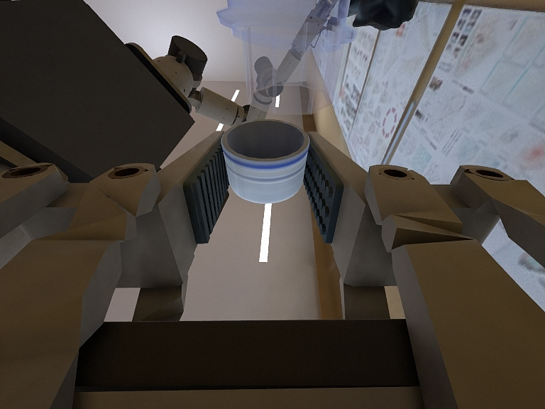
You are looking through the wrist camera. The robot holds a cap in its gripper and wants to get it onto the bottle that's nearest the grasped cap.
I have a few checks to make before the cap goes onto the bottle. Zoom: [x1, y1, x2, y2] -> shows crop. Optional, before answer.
[180, 0, 420, 240]
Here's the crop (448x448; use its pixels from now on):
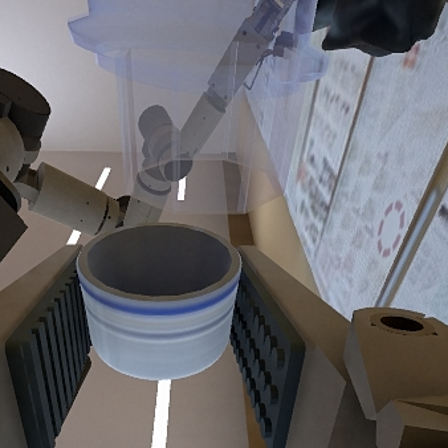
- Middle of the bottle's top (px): (204, 182)
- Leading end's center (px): (159, 256)
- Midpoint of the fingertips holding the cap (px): (160, 287)
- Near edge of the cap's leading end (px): (155, 302)
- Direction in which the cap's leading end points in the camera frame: [0.01, -0.70, -0.71]
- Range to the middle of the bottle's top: 7.7 cm
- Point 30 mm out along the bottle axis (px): (196, 320)
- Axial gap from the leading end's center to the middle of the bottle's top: 14.8 mm
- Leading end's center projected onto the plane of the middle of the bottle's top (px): (157, 179)
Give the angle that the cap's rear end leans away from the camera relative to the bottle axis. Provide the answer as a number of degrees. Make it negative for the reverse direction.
-1
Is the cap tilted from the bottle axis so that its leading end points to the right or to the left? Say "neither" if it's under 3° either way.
neither
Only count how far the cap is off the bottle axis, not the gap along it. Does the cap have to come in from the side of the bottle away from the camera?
Yes
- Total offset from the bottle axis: 8.3 mm
